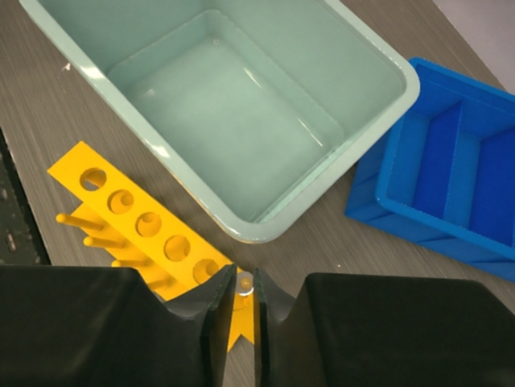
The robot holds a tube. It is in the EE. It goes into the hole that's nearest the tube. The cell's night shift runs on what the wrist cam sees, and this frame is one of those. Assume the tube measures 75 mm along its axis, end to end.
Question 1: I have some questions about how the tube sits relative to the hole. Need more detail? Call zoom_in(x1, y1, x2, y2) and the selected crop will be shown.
zoom_in(190, 250, 290, 350)
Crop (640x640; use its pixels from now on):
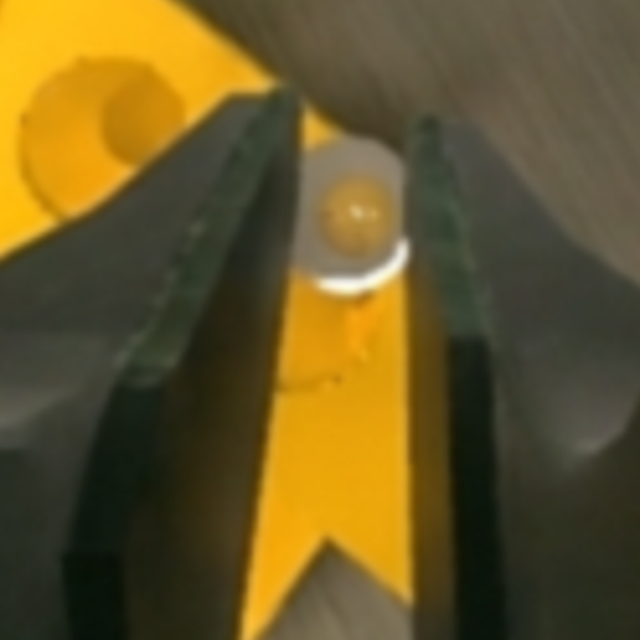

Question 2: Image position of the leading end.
[358, 216]

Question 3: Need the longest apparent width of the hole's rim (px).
182

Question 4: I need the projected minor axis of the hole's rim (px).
168

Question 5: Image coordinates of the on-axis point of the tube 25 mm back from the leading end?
[355, 215]

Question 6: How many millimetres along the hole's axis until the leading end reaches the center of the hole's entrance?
Can't tell exactly when looking along the axis: about 0 to 21 mm. A side view would help.

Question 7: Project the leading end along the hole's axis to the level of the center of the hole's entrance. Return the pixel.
[354, 209]

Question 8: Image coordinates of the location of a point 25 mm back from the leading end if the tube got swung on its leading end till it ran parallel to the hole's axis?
[372, 235]

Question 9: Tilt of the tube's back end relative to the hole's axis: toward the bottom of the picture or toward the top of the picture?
up

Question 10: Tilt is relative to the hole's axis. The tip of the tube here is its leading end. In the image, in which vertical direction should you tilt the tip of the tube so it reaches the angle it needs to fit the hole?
Up

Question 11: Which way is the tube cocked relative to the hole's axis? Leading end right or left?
right

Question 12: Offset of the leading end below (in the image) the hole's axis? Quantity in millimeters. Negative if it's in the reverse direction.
-10.8

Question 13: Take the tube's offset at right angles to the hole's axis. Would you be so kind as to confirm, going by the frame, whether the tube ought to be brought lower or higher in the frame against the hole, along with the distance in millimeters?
Lower, 10.8 mm

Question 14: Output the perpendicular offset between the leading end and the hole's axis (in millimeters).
13.0
